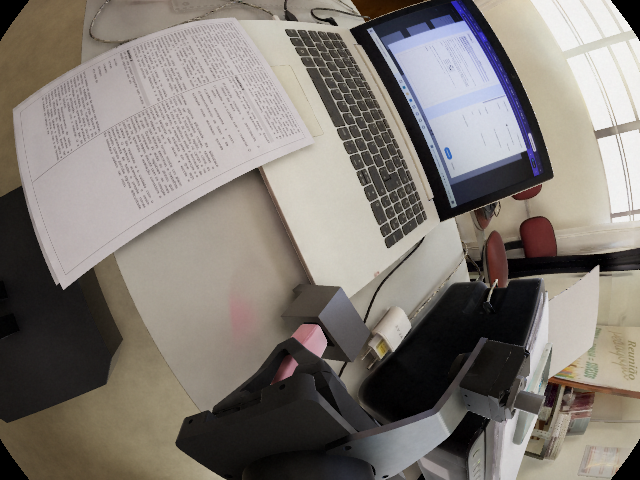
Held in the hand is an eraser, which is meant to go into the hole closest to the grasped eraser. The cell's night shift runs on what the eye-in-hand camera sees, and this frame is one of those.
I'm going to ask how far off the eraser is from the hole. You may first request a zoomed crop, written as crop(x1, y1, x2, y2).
crop(240, 270, 370, 400)
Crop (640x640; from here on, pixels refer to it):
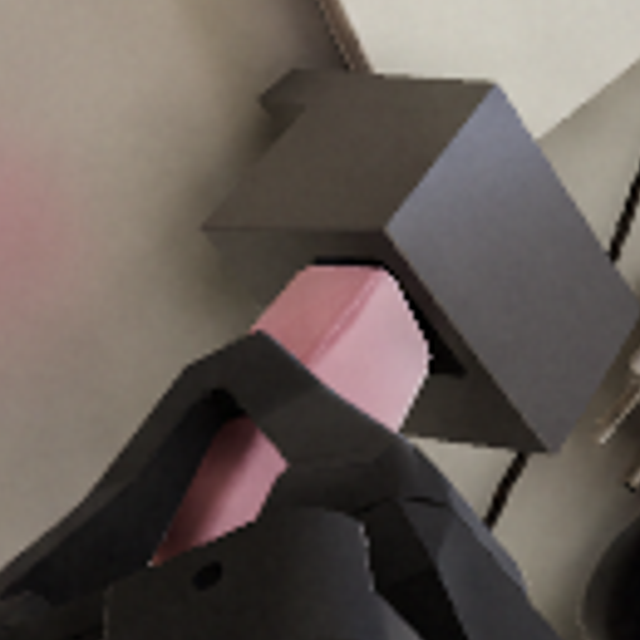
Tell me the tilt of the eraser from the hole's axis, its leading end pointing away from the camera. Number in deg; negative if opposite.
+7
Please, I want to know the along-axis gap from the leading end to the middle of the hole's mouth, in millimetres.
3.7 mm
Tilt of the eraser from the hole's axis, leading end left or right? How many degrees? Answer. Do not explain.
left, 4°
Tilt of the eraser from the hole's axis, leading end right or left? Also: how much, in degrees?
left, 4°
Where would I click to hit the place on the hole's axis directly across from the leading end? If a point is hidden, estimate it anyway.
(377, 334)
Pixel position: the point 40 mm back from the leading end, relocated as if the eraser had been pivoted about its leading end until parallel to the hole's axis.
(225, 493)
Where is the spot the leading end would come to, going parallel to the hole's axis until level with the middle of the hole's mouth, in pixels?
(385, 288)
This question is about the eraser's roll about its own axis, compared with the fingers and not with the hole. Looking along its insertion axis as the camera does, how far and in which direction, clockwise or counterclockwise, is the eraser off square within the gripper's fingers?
It's 10° clockwise off square in the fingers.
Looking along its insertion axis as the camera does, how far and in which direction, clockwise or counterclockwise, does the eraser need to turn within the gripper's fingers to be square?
It needs to turn 10° counterclockwise in the fingers.
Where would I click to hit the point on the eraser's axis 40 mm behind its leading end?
(250, 496)
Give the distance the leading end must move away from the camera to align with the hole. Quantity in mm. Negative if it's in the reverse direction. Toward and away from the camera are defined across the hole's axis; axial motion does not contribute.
+8.0
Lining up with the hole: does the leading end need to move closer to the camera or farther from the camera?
farther
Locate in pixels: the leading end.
(373, 304)
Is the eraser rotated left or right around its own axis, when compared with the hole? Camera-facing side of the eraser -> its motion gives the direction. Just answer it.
right
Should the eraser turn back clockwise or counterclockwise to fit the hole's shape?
counterclockwise
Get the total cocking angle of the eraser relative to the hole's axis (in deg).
9°
